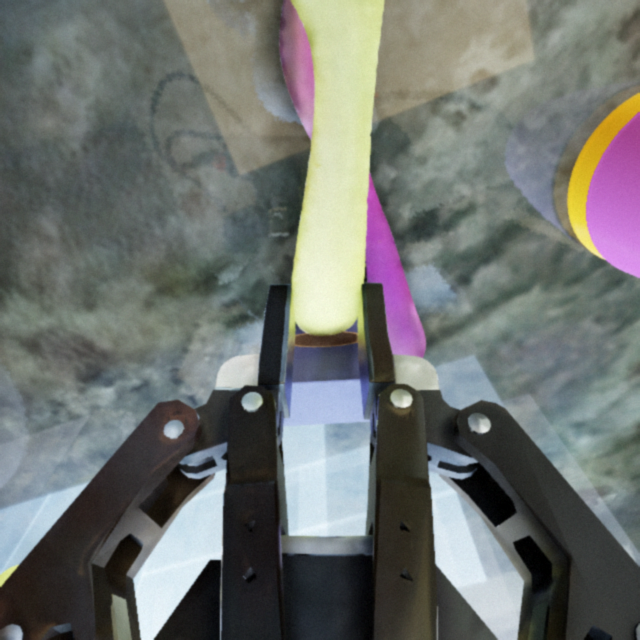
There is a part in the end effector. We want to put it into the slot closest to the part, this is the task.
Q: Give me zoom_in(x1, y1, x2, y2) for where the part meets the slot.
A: zoom_in(220, 110, 500, 390)
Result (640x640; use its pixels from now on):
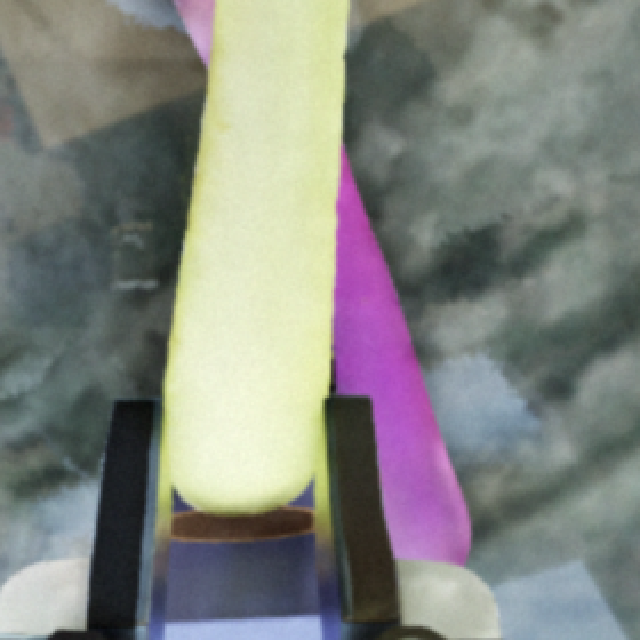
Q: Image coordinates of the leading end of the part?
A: x=240, y=512
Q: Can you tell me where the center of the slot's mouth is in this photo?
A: x=240, y=523
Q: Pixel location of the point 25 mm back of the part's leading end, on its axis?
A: x=245, y=405
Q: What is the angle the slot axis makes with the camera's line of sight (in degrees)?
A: 31.4
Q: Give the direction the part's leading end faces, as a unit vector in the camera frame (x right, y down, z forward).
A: [-0.02, 0.61, 0.79]
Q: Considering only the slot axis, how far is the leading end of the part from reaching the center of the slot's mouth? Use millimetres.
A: 3 mm
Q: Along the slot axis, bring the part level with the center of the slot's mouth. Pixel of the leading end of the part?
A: x=239, y=523
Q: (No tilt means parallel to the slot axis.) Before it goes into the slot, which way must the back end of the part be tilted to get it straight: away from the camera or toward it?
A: The back end must be tilted 3.8° toward the camera.
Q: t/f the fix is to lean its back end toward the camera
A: true
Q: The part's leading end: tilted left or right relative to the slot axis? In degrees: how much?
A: 1.2 degrees right
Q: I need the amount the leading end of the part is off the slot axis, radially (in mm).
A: 0
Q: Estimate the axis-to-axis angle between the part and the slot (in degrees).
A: 4.0
